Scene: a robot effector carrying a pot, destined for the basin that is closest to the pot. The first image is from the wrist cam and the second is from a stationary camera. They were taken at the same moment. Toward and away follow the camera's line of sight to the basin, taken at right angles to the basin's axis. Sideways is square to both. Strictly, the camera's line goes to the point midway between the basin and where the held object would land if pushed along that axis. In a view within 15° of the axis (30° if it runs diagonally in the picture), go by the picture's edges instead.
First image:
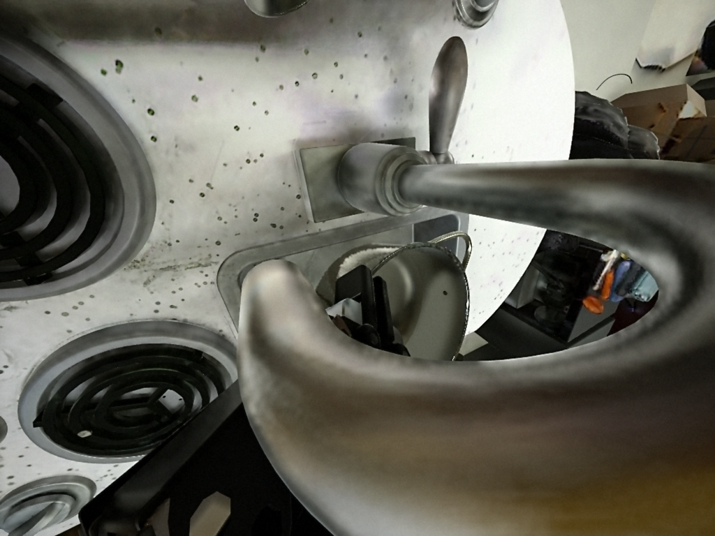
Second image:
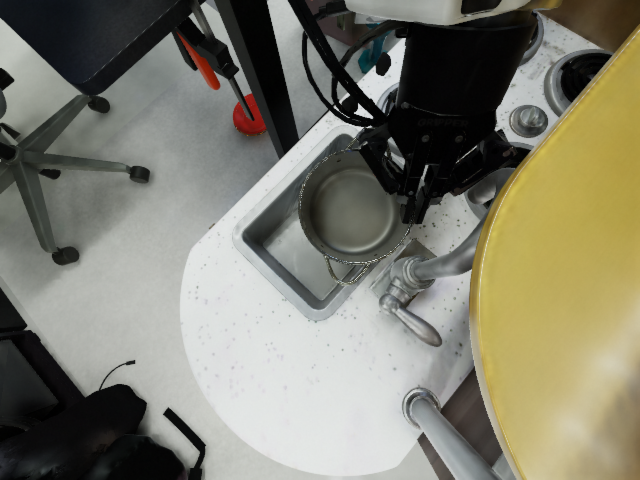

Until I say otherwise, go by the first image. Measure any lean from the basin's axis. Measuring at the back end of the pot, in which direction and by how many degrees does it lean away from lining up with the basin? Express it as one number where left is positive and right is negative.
-13°
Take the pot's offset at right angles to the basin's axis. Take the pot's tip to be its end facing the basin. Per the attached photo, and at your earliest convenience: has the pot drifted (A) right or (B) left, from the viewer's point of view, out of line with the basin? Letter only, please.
B
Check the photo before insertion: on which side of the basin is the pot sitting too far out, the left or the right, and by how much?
The left, 6.1 mm
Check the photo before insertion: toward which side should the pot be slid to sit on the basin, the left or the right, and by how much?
The right, 6.1 mm
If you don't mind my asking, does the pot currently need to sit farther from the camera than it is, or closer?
farther
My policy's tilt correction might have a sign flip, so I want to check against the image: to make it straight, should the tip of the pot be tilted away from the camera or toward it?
The tip should be tilted toward the camera.
